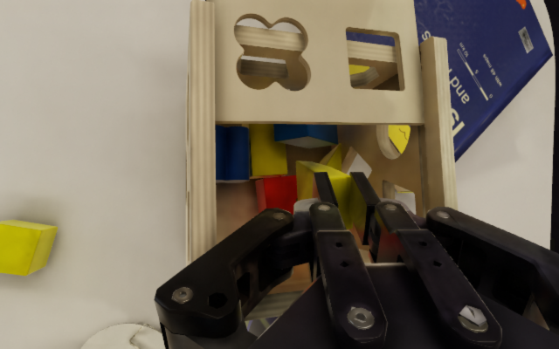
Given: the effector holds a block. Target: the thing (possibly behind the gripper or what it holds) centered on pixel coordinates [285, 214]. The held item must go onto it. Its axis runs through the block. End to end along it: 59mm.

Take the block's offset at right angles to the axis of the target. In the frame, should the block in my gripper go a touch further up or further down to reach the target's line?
down

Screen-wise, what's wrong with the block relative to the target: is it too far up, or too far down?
It's too far up on the screen.

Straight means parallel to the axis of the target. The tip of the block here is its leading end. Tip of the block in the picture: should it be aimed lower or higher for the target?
lower

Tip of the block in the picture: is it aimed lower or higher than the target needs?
higher

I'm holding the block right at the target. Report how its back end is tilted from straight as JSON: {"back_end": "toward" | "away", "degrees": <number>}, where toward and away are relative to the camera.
{"back_end": "toward", "degrees": 3}

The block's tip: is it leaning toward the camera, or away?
away

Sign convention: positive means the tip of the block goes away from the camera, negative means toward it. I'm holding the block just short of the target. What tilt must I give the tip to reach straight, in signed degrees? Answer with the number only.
-3

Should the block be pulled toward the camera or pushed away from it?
pulled

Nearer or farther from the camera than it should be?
farther

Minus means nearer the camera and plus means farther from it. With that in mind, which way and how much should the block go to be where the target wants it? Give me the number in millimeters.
-7.2 mm
